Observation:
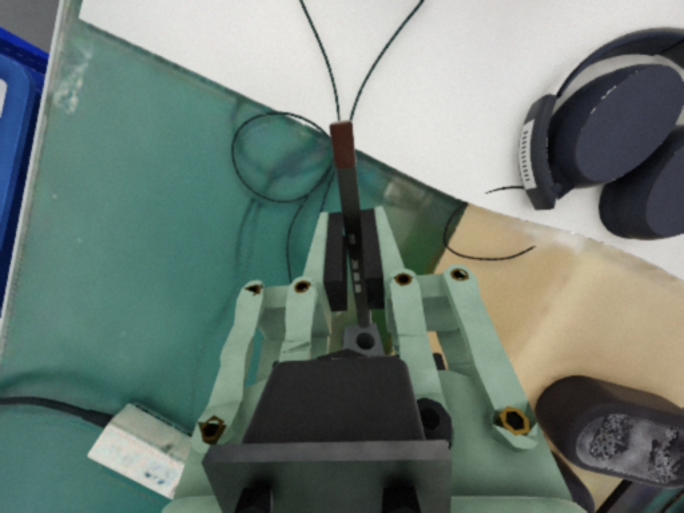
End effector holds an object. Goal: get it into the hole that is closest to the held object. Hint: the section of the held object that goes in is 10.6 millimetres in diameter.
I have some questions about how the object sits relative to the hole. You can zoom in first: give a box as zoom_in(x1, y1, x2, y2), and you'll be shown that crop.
zoom_in(290, 260, 430, 400)
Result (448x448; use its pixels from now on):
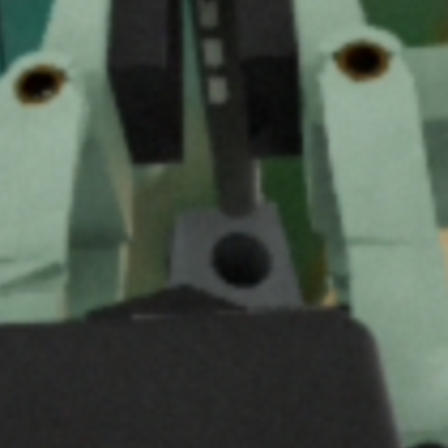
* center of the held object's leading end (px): (239, 203)
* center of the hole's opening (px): (241, 259)
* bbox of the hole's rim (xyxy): [211, 232, 271, 287]
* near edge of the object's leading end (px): (234, 221)
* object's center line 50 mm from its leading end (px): (218, 30)
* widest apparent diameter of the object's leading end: 45 px
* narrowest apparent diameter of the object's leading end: 34 px
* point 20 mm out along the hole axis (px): (252, 212)
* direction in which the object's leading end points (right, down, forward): [0.13, 0.83, 0.55]
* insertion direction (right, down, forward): [-0.07, 0.75, 0.65]
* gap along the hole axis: 23.3 mm
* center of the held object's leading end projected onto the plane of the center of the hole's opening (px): (227, 258)
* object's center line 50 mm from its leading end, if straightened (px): (271, 50)

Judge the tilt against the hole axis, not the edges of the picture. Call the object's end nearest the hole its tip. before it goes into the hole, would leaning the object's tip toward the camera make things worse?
yes

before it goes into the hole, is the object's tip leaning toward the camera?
yes

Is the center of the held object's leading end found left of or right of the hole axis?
left

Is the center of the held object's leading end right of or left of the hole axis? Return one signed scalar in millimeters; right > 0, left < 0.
-3.4

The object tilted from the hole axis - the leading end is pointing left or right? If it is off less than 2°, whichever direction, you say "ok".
right
